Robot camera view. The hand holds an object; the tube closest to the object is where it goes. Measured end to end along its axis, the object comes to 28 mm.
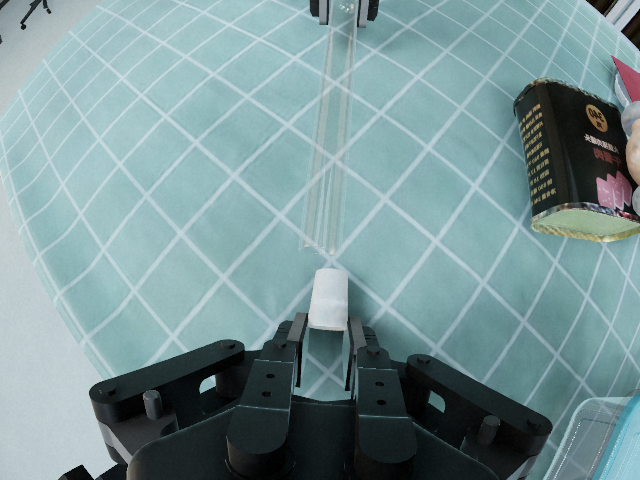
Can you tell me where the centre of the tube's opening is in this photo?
(319, 251)
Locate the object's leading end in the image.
(331, 272)
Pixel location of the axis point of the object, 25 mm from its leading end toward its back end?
(327, 322)
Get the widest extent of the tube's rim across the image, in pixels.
39 px
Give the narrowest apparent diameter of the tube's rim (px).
7 px
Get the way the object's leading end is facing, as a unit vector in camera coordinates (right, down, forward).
[0.09, -0.93, 0.36]
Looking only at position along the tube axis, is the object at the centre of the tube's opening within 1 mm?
no
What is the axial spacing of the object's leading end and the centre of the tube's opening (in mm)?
7.7 mm
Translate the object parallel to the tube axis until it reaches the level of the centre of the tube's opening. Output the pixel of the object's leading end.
(333, 257)
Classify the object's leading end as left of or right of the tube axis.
right
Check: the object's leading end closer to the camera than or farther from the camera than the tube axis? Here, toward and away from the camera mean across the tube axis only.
farther
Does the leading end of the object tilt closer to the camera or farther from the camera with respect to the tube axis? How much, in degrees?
farther, 9°
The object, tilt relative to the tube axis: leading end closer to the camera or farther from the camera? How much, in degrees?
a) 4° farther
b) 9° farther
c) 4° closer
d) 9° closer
b
